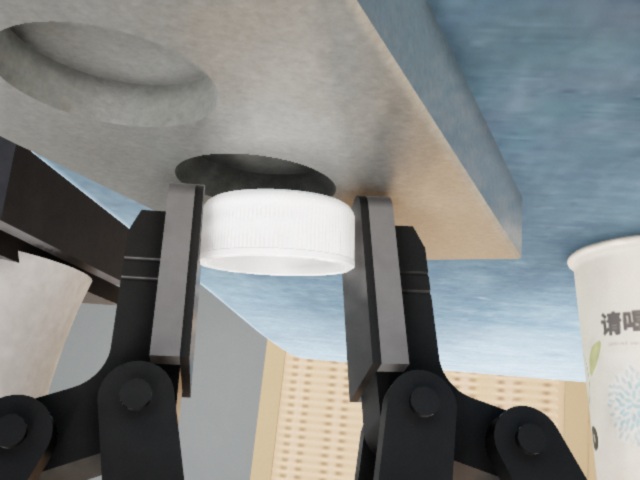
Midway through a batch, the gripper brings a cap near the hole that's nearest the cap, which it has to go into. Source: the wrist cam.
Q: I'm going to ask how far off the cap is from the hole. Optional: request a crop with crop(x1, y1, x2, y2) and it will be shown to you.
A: crop(120, 0, 490, 370)
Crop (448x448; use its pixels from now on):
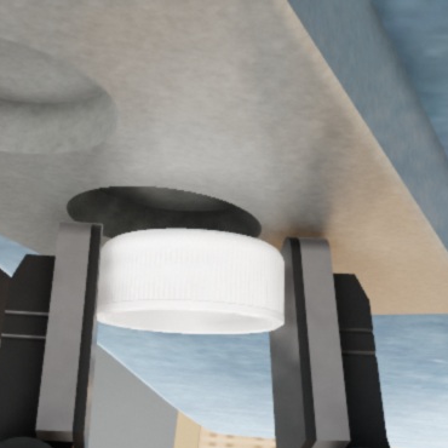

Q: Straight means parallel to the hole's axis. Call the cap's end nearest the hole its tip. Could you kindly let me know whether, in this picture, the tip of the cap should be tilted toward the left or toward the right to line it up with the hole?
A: The tip should be tilted toward the right.

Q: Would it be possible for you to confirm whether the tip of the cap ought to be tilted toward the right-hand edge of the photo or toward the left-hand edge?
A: It ought to be tilted toward the right-hand edge.

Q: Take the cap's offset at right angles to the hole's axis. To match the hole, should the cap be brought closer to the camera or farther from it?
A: Closer

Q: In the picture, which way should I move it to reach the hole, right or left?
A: left

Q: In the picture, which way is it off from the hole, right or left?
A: right

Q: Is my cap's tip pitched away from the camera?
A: No.

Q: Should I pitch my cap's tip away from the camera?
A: Yes.
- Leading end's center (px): [192, 246]
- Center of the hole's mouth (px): [164, 221]
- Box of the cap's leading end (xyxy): [102, 225, 282, 264]
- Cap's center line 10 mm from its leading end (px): [190, 304]
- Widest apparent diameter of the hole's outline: 195 px
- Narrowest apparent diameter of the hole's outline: 61 px
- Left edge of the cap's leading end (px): [102, 242]
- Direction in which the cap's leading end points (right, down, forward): [0.03, -0.99, 0.17]
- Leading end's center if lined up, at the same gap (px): [162, 240]
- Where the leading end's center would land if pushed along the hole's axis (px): [194, 228]
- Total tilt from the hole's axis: 5 degrees
